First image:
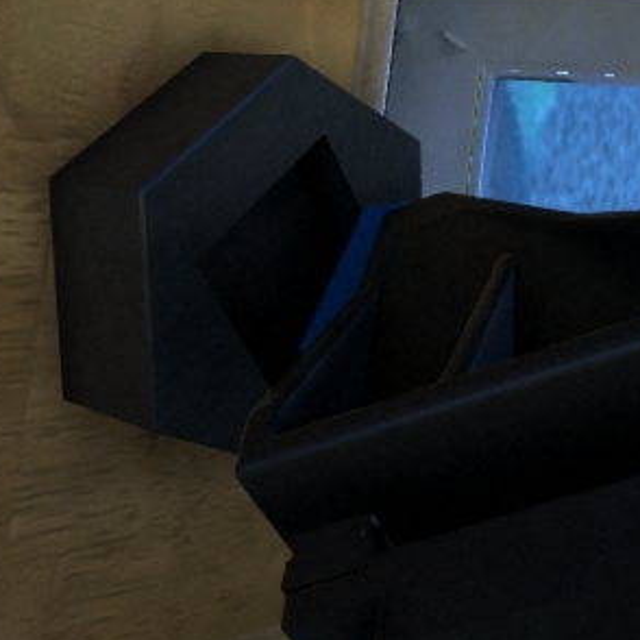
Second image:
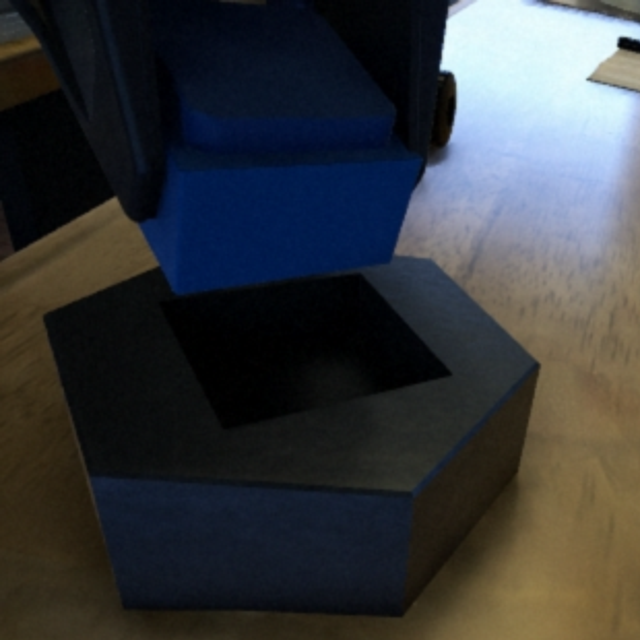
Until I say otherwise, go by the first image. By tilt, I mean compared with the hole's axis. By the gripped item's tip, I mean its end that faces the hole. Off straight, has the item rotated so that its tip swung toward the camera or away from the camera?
Toward the camera

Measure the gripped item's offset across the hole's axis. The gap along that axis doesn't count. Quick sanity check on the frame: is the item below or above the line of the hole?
Below

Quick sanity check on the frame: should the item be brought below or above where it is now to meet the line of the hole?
Above

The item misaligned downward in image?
Yes

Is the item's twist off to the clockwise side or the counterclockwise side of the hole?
counterclockwise

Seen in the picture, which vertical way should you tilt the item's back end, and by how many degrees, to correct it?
Down, 15°

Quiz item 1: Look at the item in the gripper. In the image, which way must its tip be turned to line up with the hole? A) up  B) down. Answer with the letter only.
A

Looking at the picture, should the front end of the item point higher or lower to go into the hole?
higher
